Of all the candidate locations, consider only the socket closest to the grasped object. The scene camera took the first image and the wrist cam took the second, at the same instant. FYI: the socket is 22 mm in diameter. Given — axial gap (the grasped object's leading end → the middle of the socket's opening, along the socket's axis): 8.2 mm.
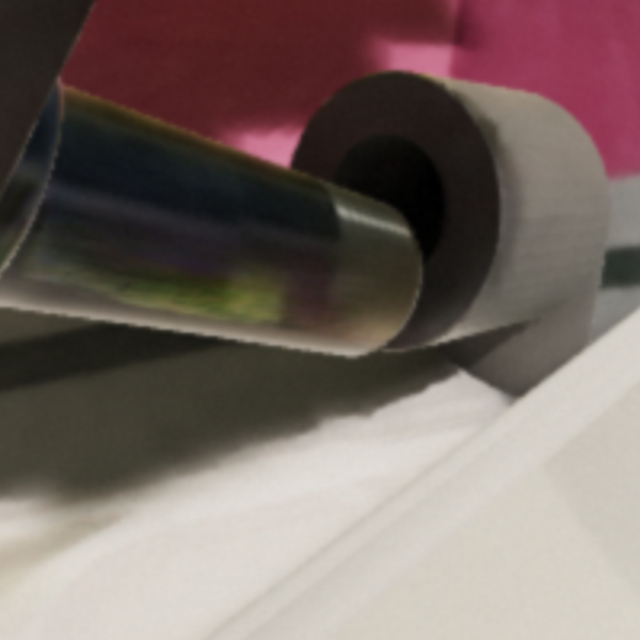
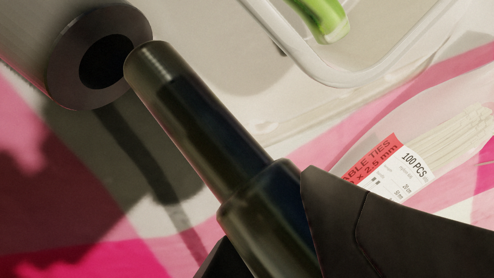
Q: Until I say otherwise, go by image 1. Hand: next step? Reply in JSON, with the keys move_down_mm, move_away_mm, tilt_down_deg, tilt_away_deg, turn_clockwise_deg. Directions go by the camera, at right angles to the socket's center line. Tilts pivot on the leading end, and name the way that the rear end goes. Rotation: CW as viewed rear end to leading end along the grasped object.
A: {"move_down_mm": -9.8, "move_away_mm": 2.5, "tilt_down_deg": 14, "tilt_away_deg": -2, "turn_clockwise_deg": 0}
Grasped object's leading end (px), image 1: (367,278)
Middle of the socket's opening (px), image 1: (383,207)
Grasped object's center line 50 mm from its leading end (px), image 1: (44,192)
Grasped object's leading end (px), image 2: (149,62)
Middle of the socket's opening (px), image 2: (109,63)
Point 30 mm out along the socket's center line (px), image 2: (176,115)
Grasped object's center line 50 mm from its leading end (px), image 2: (235,167)
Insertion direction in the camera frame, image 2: [-0.79, -0.61, 0.05]
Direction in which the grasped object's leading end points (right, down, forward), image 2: [-0.64, -0.74, 0.20]
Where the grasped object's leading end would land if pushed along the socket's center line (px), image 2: (132,49)
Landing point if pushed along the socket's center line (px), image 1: (401,273)
